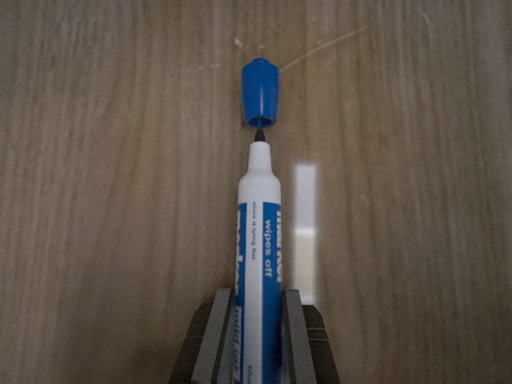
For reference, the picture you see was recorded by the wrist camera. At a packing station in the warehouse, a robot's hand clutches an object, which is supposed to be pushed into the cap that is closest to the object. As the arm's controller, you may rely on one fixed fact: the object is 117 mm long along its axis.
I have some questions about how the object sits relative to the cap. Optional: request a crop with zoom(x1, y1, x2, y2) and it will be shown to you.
zoom(200, 110, 300, 210)
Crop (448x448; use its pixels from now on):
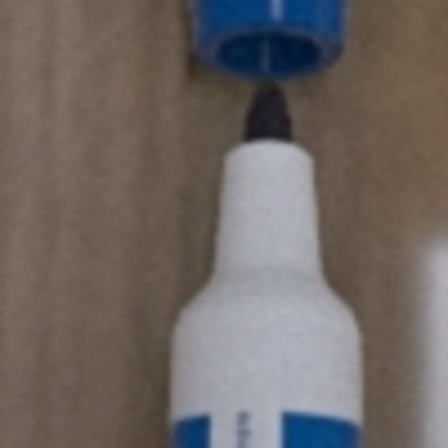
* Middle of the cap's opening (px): (268, 54)
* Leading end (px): (263, 82)
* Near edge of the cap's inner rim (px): (268, 33)
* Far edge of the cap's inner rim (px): (268, 74)
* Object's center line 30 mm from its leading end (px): (260, 367)
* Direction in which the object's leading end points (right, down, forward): [0.01, -0.97, 0.24]
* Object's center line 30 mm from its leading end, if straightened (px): (262, 373)
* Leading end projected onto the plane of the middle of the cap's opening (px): (263, 61)
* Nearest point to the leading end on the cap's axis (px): (268, 76)
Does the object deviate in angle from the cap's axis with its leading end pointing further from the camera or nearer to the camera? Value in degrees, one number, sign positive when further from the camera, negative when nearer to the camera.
7
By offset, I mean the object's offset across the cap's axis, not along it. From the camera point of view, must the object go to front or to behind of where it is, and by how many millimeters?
To front, 1.8 mm
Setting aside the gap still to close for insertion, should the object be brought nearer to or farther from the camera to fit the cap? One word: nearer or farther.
nearer
